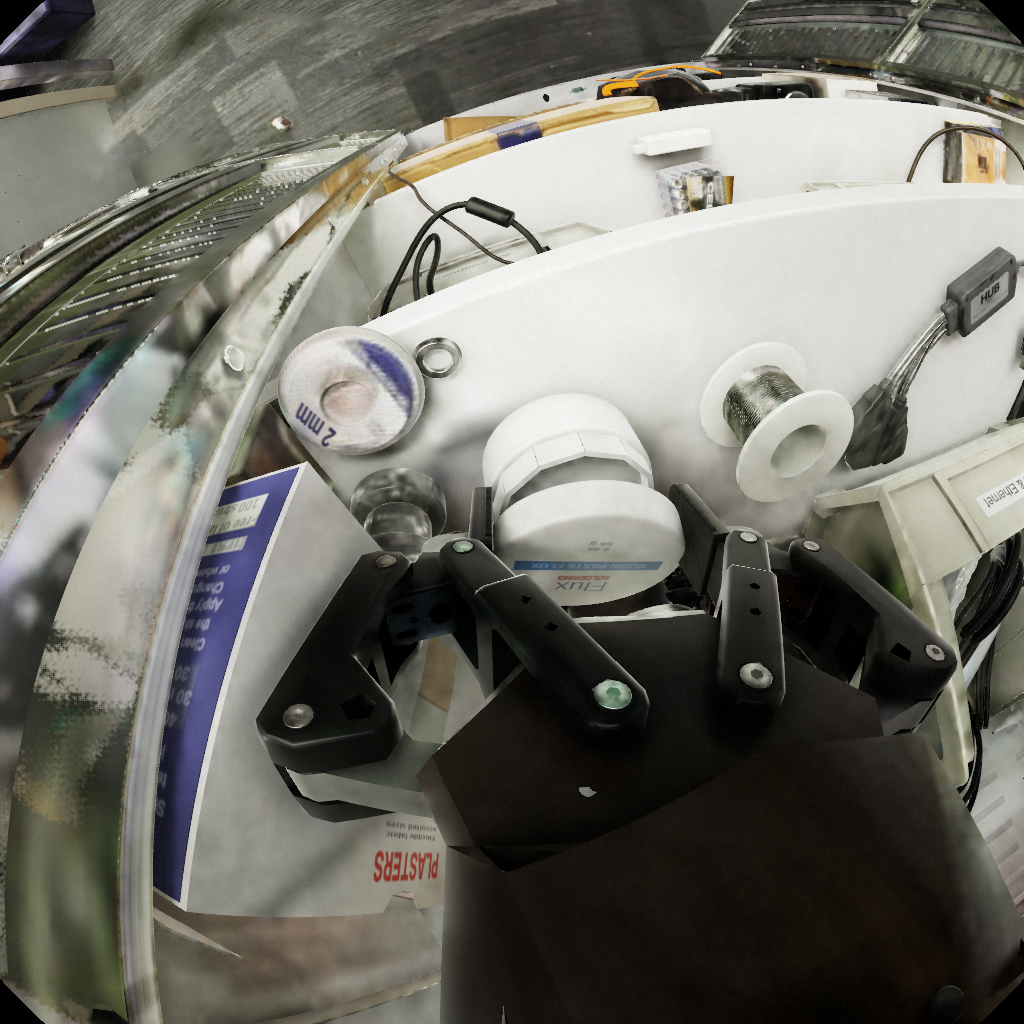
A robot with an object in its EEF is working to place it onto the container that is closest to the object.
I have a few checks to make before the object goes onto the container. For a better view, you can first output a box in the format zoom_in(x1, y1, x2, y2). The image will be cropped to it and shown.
zoom_in(420, 410, 690, 680)
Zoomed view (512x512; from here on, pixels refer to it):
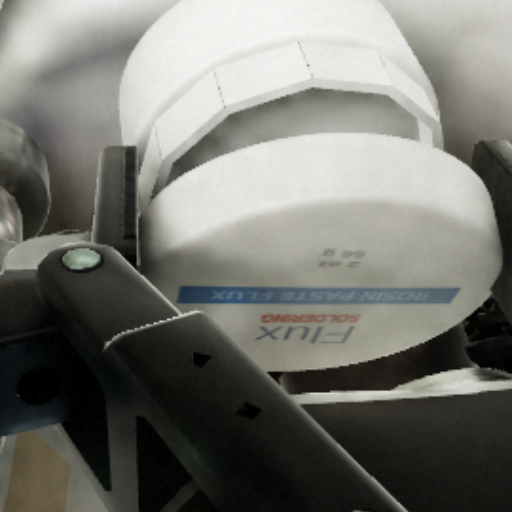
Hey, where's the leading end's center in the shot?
(312, 237)
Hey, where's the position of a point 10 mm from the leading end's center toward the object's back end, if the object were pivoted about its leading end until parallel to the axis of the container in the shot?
(326, 283)
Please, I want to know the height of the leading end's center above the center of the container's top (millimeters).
9.5
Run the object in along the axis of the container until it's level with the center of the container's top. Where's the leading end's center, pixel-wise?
(299, 198)
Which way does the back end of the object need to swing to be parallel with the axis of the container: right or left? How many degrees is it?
9 deg right
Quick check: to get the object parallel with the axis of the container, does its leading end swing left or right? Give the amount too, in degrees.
9 deg left
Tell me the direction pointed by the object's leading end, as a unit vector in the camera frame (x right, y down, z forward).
[-0.04, -0.84, 0.55]
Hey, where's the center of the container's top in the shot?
(301, 197)
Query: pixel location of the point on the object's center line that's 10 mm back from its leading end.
(319, 288)
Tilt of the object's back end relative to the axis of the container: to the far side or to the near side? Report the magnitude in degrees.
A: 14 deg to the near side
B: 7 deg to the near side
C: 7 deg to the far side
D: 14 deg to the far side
C
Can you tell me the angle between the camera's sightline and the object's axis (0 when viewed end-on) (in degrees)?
60
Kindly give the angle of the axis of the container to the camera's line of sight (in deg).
51
